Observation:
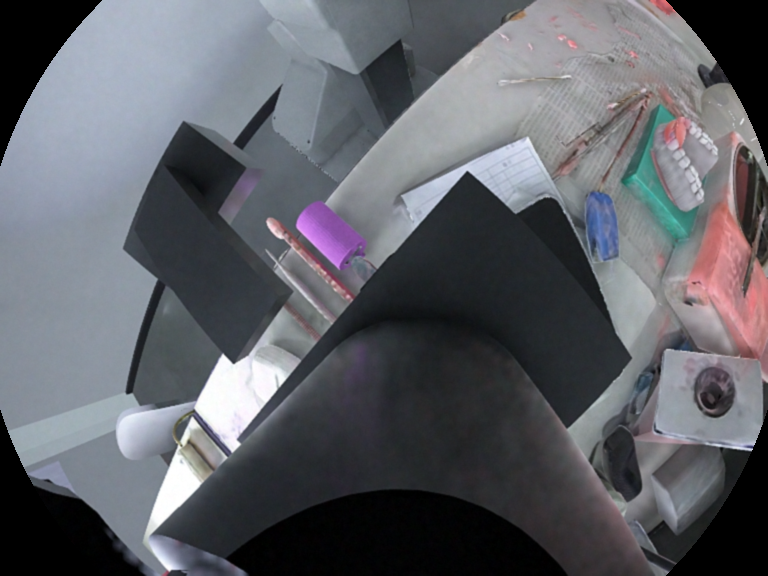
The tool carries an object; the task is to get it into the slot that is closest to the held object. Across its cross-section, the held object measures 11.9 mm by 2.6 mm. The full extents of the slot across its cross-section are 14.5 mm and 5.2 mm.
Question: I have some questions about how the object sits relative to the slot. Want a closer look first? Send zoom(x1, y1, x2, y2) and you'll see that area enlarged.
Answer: zoom(310, 210, 410, 310)
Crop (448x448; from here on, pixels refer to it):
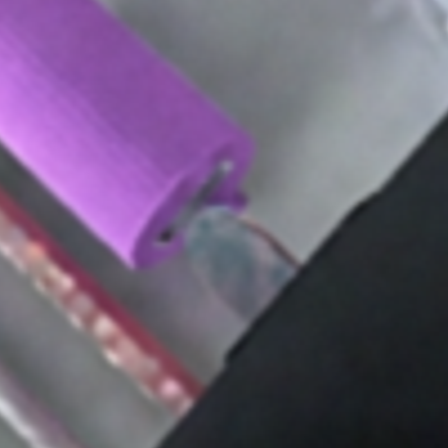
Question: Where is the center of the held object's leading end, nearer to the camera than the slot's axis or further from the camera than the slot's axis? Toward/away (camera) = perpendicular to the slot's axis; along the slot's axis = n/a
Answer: Nearer
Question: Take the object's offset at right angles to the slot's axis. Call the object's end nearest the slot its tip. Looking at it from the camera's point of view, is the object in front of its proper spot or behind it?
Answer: front
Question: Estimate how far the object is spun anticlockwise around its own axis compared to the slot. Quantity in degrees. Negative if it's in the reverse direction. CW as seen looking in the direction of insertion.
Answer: 12
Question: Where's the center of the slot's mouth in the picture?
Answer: x=193, y=204
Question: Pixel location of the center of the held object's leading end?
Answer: x=191, y=217
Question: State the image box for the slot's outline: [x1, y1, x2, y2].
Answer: [155, 163, 232, 243]
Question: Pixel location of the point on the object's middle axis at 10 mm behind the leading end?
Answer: x=242, y=265
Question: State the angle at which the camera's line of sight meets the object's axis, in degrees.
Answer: 73 deg
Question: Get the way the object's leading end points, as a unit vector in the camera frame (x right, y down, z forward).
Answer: [-0.72, -0.68, 0.14]
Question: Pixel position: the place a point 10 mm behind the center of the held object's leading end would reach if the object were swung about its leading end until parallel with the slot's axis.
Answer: x=242, y=265
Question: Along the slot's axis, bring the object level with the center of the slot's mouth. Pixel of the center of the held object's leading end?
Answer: x=178, y=205
